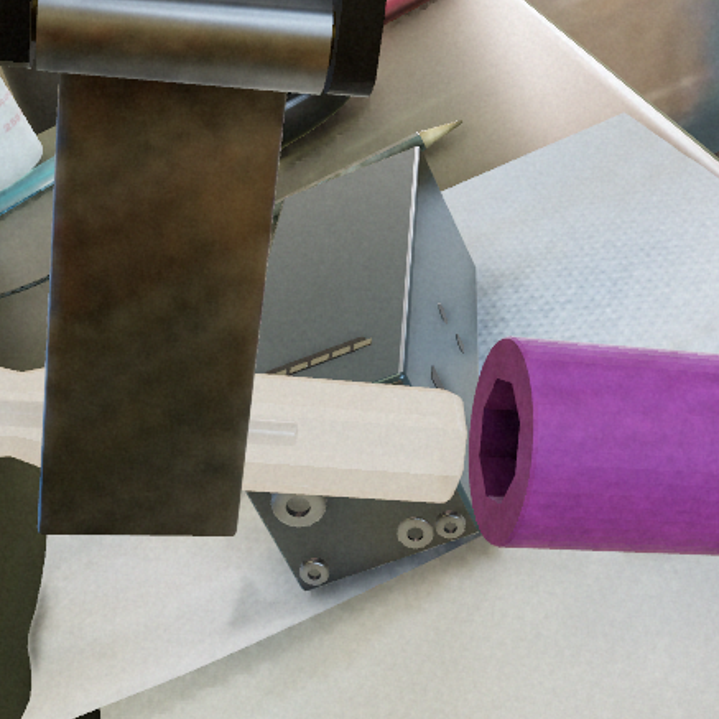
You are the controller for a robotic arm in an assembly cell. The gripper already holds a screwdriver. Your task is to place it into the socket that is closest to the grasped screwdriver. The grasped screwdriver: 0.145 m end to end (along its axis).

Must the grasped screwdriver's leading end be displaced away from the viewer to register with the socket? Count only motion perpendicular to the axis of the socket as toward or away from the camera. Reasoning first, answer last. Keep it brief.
Leading end at (454, 446), socket at (498, 440)
Gap along the axis ≈ 7.4 mm
Pushed straight in, it lands at (505, 449)
Its miss has a component of 6.8 px toward the viewer
Scale that way ≈ 2.24 px/mm
Offset = 6.8 / 2.24 = 3.0 mm
So: yes
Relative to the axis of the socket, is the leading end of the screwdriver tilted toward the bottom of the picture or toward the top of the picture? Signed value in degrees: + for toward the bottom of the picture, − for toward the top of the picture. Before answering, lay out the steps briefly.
Leading end at (454, 446)
20 mm back along its center line: (311, 435)
If it were straight, that would be at (311, 437)
The difference has a component of 2.3 px toward the top of the picture
At about 7.56 px/mm, that's 2.3 / 7.56 = 0.3 mm
Its back end leans asin(0.3 / 20) = 1° that way, so its leading end points toward the bottom of the picture
So: 1
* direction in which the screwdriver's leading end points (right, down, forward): [0.96, 0.12, 0.26]
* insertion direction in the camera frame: [0.95, 0.10, 0.29]
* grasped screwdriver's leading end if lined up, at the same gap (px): (448, 437)
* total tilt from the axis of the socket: 2°
